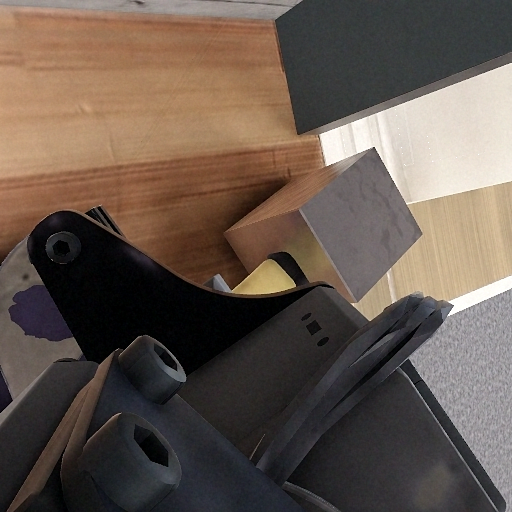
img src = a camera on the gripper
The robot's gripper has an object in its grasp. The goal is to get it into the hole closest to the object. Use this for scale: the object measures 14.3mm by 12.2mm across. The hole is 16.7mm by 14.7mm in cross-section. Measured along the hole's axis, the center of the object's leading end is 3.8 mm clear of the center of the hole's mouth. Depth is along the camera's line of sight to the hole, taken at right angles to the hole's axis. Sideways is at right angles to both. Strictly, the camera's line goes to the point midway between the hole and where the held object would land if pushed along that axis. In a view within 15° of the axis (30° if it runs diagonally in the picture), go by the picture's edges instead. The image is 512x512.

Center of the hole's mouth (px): (289, 272)
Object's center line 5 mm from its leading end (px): (270, 284)
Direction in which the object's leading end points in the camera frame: [0.67, -0.56, 0.48]
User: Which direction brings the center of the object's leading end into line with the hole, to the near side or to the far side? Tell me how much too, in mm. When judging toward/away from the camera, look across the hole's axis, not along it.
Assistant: Far side, 1.1 mm
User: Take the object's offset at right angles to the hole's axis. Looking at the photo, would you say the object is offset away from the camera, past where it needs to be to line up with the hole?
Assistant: No
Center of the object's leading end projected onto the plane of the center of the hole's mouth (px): (287, 268)
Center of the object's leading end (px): (280, 275)
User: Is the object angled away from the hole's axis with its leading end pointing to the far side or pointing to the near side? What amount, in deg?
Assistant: Near side, 1°
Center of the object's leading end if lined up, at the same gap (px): (281, 279)
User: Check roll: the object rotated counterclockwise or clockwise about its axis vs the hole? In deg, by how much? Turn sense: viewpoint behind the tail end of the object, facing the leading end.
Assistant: Counterclockwise, 20°
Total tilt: 1°
